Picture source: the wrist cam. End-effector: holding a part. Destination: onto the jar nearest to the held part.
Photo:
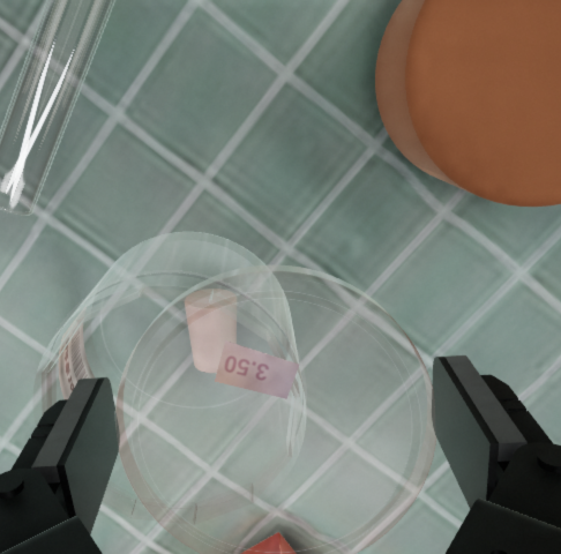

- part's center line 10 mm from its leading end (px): (273, 430)
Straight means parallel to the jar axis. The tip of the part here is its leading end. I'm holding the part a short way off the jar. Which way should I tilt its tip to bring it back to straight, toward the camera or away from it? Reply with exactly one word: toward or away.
toward
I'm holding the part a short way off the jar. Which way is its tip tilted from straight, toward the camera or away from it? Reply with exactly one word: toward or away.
away
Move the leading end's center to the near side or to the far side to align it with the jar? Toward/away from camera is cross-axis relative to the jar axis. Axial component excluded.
far side
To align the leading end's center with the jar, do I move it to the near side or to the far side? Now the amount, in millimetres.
far side, 8 mm
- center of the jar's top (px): (168, 416)
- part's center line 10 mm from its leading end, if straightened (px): (273, 434)
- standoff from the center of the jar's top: 5 mm
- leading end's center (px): (272, 414)
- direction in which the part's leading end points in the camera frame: [0.06, -0.19, 0.98]
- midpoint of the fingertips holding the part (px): (270, 390)
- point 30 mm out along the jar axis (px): (150, 482)
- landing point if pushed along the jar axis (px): (272, 404)
